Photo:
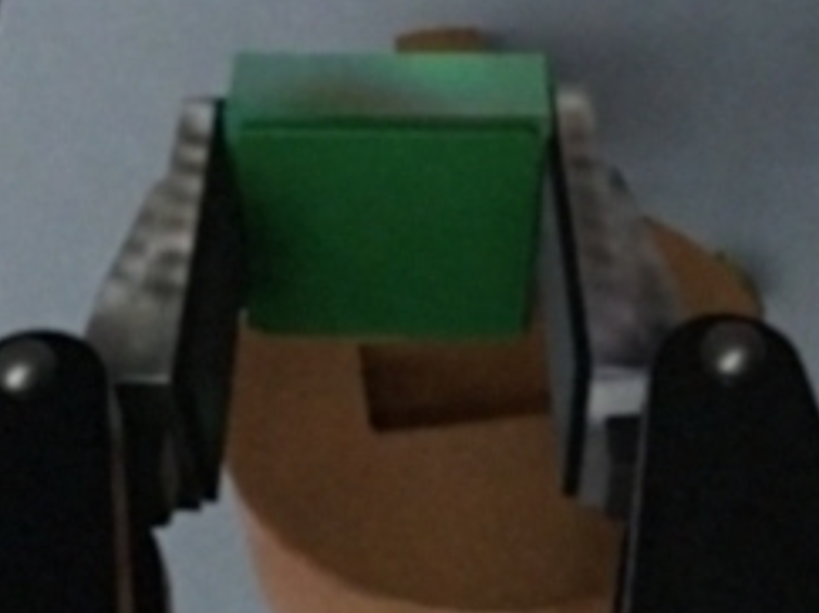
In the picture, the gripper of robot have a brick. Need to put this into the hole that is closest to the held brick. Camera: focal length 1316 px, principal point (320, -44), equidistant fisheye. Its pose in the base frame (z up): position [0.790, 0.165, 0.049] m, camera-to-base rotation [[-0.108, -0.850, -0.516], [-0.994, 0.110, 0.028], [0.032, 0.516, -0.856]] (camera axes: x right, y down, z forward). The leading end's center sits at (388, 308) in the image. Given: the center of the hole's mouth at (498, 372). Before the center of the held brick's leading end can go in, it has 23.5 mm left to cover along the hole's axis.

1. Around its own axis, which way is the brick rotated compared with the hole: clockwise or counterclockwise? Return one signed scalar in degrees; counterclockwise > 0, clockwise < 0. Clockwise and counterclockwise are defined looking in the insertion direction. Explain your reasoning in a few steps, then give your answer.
Across its leading end, its midline runs from (248, 305) to (528, 309)
Matched to the hole, that would run from (248, 314) to (527, 299)
So it's rolled about 6° clockwise
Answer: -6

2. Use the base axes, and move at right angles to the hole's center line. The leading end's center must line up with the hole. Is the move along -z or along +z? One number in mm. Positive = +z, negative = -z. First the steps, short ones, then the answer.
Move right ≈ 12.7 mm, along [0.00, -1.00, 0.05]
Move to the far side ≈ 9.0 mm, along [0.00, -0.05, -1.00]
z: 12.7 × 0.05 + 9.0 × -1.0 = -8.4 mm
Answer: -8.4

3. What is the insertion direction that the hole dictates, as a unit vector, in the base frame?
[-1.00, 0.00, 0.00]

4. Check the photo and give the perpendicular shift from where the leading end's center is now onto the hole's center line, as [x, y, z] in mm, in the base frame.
[0.0, -13.1, -8.3]

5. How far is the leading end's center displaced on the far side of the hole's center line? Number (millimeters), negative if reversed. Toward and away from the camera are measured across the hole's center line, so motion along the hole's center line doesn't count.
-9.0

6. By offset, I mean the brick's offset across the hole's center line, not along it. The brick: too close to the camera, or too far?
Too close

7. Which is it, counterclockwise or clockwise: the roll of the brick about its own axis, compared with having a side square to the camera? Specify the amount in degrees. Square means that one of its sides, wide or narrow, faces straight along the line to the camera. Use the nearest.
1° clockwise

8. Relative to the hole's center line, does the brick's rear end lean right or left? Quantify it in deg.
4° right

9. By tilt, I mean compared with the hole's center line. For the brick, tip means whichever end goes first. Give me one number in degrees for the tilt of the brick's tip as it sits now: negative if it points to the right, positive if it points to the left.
+4°

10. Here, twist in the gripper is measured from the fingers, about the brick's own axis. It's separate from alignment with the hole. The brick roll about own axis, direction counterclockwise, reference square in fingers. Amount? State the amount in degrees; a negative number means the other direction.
-1
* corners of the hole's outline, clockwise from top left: (357, 344), (621, 312), (646, 399), (363, 434)
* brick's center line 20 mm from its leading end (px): (388, 177)
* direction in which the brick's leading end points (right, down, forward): [0.03, 0.85, 0.53]
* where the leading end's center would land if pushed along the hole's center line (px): (402, 433)
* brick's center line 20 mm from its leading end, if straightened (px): (374, 176)
